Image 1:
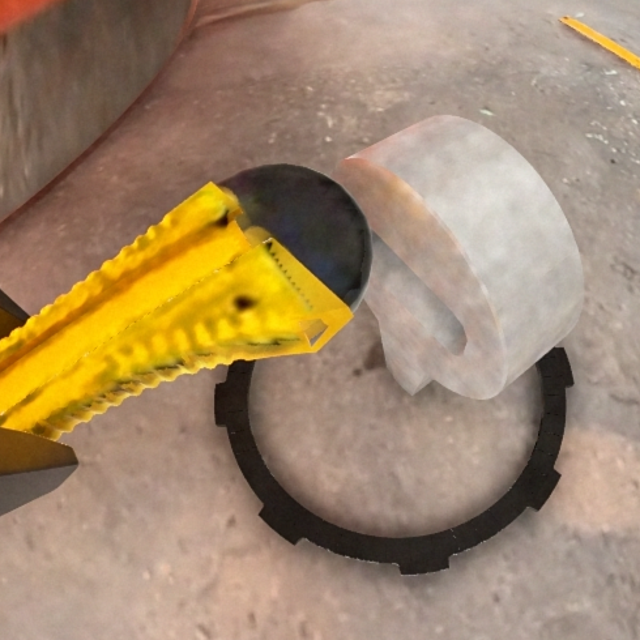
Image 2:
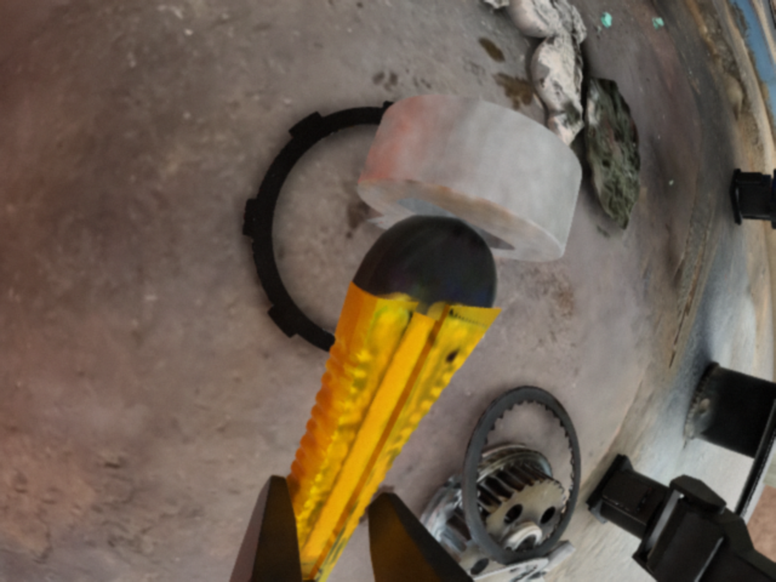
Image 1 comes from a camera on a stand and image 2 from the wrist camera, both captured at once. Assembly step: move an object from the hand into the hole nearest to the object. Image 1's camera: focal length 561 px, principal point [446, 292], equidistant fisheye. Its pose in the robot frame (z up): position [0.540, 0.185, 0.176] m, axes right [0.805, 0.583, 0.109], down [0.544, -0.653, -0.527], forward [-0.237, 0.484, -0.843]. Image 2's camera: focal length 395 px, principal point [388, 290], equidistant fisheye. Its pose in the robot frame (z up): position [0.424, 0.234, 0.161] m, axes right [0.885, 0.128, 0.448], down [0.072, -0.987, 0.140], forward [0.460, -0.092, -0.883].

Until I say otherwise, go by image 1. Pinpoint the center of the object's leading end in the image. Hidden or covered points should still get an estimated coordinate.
[356, 207]

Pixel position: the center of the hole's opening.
[405, 287]

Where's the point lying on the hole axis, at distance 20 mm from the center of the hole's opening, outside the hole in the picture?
[339, 331]

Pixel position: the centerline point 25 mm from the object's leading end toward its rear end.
[258, 263]

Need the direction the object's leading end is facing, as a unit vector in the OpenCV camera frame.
[0.79, -0.51, 0.33]

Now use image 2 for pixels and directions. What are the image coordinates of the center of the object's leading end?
[462, 223]

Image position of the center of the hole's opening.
[458, 226]

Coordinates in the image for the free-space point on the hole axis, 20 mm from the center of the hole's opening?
[438, 285]

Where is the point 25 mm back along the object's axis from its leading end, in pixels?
[423, 313]

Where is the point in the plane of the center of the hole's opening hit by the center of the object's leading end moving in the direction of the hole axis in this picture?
[467, 207]

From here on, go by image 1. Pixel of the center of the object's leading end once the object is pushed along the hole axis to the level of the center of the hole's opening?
[372, 198]

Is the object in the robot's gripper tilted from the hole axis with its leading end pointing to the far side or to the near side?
Near side

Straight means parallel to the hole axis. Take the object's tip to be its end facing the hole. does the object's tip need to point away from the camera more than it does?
yes

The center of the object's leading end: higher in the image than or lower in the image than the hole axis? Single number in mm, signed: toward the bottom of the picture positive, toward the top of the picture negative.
-21.7

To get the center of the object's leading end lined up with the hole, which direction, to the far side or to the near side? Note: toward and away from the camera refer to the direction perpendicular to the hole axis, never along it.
Far side

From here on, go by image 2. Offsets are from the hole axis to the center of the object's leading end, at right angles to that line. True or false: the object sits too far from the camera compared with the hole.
False
